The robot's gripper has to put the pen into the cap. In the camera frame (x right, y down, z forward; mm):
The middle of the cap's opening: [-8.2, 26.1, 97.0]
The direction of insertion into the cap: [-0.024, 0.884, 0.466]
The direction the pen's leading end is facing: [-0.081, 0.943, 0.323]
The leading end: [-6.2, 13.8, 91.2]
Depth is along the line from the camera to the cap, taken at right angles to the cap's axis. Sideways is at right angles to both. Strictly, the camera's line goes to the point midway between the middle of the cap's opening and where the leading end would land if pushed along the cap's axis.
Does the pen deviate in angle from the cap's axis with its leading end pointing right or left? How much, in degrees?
Left, 4°
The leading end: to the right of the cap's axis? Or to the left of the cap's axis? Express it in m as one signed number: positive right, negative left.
0.002
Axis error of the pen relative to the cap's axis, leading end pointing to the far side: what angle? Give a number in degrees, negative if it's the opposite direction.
-9
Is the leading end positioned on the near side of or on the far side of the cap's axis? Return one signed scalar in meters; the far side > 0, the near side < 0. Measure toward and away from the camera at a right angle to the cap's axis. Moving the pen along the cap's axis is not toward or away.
0.000
